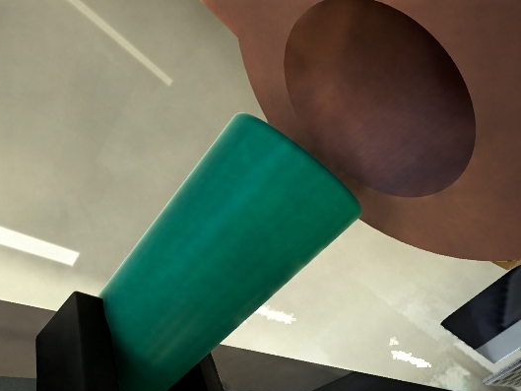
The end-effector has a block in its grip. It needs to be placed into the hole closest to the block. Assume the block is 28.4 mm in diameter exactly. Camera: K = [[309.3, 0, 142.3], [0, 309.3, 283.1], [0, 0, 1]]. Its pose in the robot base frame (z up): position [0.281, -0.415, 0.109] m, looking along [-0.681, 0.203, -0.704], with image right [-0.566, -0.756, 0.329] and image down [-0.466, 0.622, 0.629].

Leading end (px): (298, 161)
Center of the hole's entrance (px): (358, 113)
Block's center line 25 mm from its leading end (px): (205, 262)
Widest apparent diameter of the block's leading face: 162 px
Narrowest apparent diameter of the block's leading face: 24 px
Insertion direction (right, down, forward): [0.76, -0.62, -0.20]
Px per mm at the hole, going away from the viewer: 4.5
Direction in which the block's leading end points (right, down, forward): [0.58, -0.70, -0.42]
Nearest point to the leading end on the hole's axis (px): (316, 147)
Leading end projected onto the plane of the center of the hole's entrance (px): (333, 132)
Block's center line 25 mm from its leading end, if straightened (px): (189, 251)

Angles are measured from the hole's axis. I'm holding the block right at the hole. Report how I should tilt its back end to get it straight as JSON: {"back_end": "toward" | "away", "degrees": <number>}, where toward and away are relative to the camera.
{"back_end": "toward", "degrees": 14}

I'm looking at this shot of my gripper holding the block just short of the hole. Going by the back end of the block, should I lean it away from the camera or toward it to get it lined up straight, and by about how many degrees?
Toward the camera, 14°

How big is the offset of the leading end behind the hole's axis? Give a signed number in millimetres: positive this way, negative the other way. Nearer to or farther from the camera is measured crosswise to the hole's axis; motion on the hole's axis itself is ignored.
8

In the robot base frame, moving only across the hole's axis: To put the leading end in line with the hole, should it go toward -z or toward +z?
+z

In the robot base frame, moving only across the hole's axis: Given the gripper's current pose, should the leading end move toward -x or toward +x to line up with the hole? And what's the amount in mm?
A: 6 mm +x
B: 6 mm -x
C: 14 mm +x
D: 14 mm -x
A

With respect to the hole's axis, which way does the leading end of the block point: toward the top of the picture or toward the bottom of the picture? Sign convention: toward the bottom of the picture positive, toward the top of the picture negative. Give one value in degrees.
-10

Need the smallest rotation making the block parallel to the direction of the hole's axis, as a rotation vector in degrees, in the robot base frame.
[3, 0, -16]

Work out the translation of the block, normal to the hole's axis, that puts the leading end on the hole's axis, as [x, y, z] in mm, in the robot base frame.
[5.7, 0.0, 5.9]
